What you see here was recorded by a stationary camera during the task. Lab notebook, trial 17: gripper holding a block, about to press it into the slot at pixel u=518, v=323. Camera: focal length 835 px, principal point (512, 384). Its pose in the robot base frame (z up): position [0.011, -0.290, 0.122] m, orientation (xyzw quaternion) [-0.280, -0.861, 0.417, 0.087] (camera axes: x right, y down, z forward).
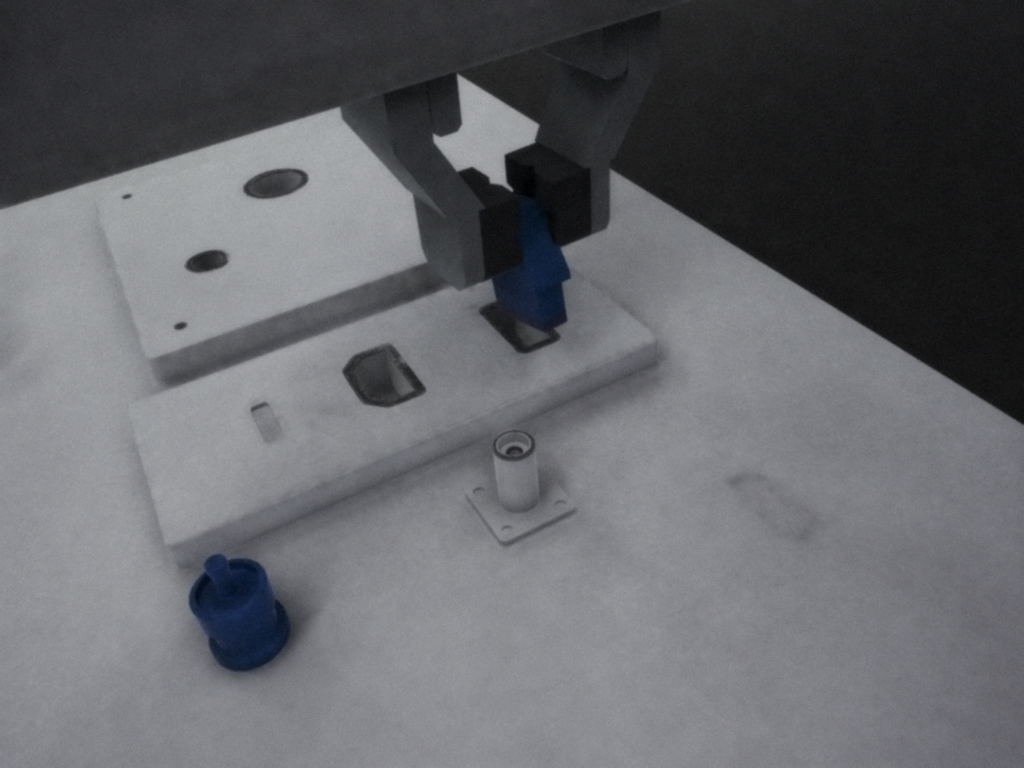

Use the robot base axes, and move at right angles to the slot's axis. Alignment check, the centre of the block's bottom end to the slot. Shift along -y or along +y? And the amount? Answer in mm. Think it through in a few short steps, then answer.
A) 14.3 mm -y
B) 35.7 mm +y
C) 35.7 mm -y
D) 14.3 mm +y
Move right ≈ -3.4 mm, along [-0.85, 0.52, 0.00]
Move farther from the camera ≈ 14.7 mm, along [-0.52, -0.85, 0.00]
y: -3.4 × 0.52 + 14.7 × -0.85 = -14.3 mm
Answer: A
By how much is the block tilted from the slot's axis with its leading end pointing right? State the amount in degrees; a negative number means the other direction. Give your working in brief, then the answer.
Leading end at (532, 316)
10 mm back along its center line: (524, 275)
If it were straight, that would be at (529, 278)
The difference has a component of 4.3 px left
At about 4.57 px/mm, that's 4.3 / 4.57 = 0.9 mm
Its top leans asin(0.9 / 10) = 5° that way, so its leading end points right
Answer: 5
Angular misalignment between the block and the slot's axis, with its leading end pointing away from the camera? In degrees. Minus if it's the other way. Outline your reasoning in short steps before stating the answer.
If it were straight, the block would be seen about 55° from end-on
It's seen about 64° from end-on
Its top leans 64 - 55 = 9° farther from the camera, so its leading end points closer to the camera
Answer: -9
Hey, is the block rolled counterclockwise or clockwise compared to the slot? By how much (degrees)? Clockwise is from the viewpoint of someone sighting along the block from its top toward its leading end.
Counterclockwise, 7°
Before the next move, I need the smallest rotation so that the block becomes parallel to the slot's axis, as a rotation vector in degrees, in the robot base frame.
[-11, 0, 0]
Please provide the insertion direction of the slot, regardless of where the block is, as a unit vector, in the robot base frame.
[0.00, 0.00, -1.00]
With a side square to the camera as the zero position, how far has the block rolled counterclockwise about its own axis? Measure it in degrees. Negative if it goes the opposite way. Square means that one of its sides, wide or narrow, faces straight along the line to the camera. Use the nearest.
31
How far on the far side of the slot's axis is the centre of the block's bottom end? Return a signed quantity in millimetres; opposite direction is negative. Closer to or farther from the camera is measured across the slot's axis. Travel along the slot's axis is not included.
-14.7
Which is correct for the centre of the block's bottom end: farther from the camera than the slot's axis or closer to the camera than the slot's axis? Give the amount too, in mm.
Closer, 14.7 mm
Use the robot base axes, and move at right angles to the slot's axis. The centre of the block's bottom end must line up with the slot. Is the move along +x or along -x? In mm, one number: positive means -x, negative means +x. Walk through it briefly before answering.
Move right ≈ -3.4 mm, along [-0.85, 0.52, 0.00]
Move farther from the camera ≈ 14.7 mm, along [-0.52, -0.85, 0.00]
x: -3.4 × -0.85 + 14.7 × -0.52 = -4.8 mm
Answer: 4.8
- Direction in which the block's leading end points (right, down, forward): [0.18, 0.85, 0.50]
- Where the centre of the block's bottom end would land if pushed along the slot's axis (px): (535, 357)
